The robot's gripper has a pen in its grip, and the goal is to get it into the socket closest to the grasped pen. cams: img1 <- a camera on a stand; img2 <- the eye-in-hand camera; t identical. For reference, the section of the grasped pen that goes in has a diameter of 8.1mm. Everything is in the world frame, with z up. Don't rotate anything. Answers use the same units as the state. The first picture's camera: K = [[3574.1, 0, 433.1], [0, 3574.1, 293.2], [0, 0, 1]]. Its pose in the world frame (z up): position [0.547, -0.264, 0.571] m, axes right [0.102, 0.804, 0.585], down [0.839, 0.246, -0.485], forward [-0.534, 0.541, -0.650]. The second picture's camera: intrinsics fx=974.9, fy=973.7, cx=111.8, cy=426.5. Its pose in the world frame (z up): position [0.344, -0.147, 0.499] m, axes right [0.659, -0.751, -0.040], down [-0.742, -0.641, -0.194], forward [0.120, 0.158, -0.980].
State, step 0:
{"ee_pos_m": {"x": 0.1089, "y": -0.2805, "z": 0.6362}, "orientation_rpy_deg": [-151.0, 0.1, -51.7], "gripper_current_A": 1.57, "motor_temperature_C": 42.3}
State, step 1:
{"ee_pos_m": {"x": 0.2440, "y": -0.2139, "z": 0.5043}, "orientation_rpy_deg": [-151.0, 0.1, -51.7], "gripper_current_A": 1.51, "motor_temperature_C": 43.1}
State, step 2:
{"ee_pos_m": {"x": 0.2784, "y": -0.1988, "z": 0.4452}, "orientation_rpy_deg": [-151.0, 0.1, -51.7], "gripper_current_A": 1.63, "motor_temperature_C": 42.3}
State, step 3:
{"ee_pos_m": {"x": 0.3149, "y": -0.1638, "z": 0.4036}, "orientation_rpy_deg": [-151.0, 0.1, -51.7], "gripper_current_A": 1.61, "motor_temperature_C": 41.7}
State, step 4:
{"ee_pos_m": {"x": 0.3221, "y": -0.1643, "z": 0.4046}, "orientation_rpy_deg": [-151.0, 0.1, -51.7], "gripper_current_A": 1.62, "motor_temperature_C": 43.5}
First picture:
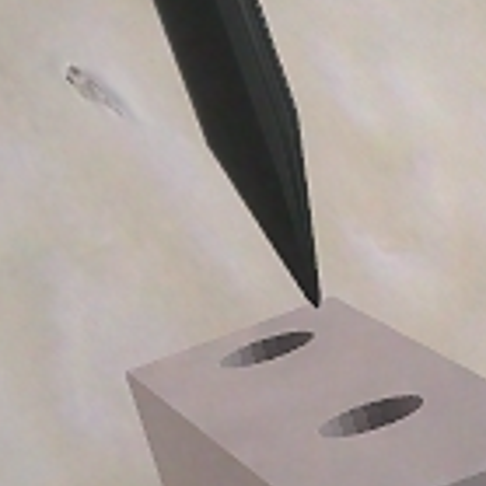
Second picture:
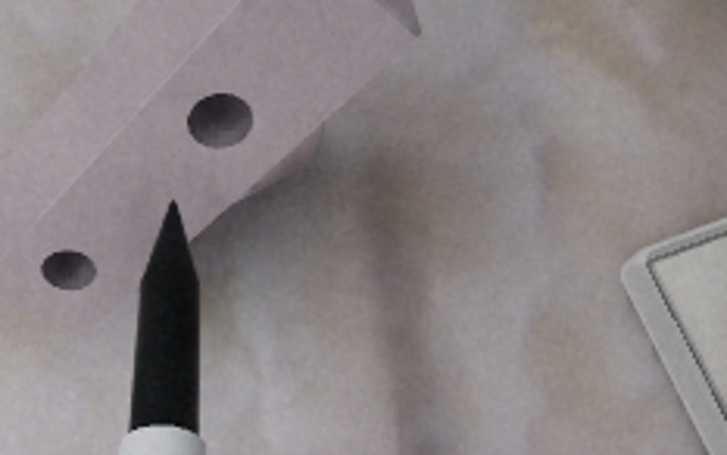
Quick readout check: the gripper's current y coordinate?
-0.1643
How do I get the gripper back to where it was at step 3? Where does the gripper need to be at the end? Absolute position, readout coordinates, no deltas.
{"x": 0.3149, "y": -0.1638, "z": 0.4036}
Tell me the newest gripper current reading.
1.62 A
